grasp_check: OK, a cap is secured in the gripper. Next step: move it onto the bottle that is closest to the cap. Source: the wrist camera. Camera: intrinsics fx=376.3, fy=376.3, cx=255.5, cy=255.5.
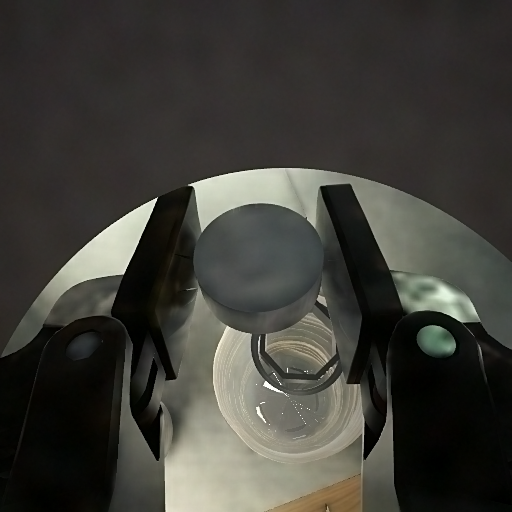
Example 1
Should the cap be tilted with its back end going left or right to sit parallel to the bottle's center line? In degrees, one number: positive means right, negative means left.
1
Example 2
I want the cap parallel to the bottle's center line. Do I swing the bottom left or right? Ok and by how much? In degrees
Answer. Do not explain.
left, 1°
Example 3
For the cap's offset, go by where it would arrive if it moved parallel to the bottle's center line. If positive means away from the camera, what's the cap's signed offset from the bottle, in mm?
+10 mm
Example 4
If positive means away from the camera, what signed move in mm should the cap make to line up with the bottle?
-10 mm
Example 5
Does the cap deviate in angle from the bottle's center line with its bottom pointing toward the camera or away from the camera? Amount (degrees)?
toward, 8°
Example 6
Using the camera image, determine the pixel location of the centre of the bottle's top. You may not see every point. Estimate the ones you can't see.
[300, 337]
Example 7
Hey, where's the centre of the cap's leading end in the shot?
[260, 278]
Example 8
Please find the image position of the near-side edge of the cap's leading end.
[258, 334]
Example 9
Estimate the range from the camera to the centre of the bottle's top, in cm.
10.1 cm
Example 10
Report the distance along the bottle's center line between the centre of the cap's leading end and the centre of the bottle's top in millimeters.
Unclear from nearly end-on: about 15 to 26 mm. A side view would settle it.
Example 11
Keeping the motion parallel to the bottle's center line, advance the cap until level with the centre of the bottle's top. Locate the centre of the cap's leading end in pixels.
[263, 300]
